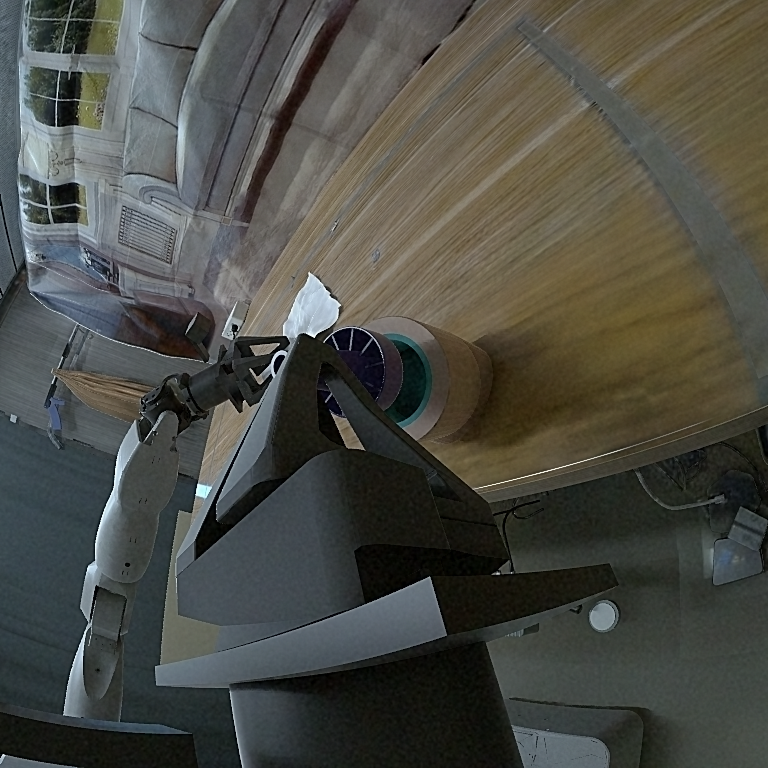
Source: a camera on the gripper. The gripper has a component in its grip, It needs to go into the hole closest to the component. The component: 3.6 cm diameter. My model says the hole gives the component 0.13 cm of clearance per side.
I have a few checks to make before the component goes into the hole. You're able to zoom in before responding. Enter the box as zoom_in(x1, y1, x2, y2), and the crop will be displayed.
zoom_in(300, 270, 490, 460)
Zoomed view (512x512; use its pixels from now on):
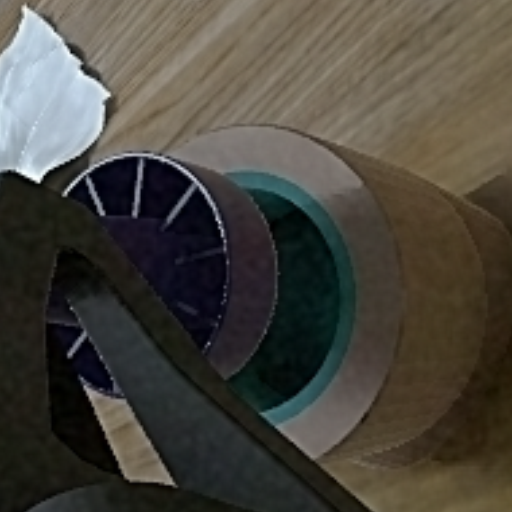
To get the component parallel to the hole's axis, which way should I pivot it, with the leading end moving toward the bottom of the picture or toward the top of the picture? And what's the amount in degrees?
up, 0.5 degrees
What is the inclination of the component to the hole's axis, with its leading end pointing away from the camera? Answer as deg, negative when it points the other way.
-1.0
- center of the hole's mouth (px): (237, 300)
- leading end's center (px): (186, 280)
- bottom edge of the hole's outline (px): (229, 414)
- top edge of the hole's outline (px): (244, 187)
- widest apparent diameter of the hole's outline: 228 px
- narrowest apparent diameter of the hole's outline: 195 px
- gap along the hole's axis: 16.1 mm
